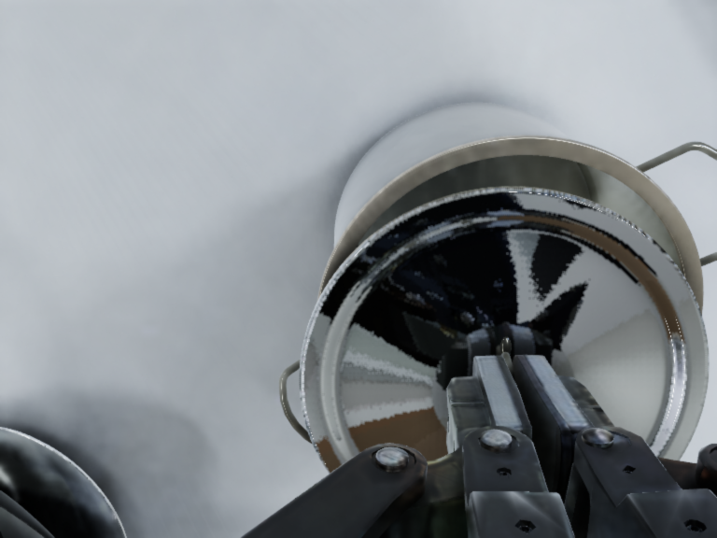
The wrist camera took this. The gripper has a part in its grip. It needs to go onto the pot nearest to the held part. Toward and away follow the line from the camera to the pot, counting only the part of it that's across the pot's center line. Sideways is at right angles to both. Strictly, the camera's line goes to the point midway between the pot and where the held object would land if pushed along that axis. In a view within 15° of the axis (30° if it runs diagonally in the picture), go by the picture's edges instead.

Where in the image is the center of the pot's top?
(509, 327)

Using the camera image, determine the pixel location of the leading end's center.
(500, 383)

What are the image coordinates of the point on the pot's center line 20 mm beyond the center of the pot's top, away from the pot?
(528, 369)

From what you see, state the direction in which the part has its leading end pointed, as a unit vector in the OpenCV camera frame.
[0.03, -0.30, 0.95]

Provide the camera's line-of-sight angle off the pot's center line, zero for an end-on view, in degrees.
31.0°

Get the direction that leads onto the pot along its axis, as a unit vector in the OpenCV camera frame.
[-0.02, -0.40, 0.92]

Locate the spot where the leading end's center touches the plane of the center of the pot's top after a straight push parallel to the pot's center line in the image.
(494, 367)

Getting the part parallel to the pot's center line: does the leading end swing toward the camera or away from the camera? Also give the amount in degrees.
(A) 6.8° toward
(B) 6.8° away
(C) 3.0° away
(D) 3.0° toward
A

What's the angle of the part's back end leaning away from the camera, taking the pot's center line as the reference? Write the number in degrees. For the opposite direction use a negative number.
-6.8

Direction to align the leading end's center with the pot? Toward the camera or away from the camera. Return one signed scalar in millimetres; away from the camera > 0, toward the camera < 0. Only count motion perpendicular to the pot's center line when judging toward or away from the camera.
-10
